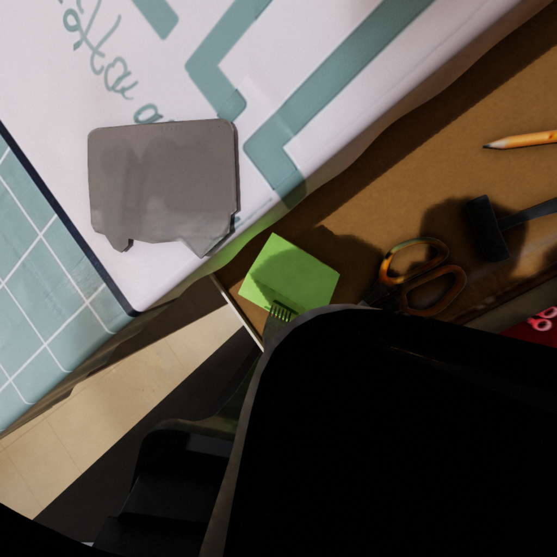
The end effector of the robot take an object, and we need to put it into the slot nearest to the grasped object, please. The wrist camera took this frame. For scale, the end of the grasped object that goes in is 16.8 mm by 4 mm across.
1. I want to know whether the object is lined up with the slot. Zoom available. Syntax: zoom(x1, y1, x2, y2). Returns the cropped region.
zoom(230, 260, 330, 360)
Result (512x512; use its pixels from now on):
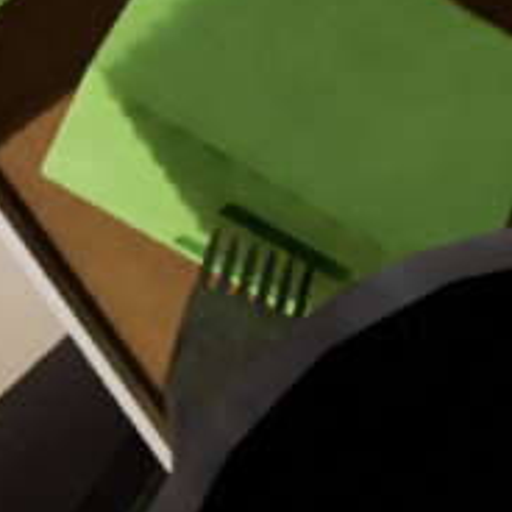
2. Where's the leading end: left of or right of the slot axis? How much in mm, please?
Left, 2.7 mm
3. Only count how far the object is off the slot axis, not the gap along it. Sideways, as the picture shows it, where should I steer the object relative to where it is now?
Further right
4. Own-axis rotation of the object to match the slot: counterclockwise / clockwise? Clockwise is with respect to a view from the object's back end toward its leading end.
Counterclockwise
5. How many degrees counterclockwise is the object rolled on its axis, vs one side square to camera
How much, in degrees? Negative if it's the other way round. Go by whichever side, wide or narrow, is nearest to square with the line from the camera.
-21
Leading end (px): (265, 245)
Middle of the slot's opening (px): (287, 243)
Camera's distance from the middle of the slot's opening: 13.7 cm
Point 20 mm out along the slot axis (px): (223, 378)
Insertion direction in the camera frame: [0.43, -0.81, 0.39]
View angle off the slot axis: 74 degrees
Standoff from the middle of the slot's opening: 1.5 mm
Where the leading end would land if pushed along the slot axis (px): (269, 236)
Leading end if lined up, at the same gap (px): (282, 253)
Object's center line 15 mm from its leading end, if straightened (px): (216, 344)
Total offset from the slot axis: 2.7 mm
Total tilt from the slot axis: 12 degrees
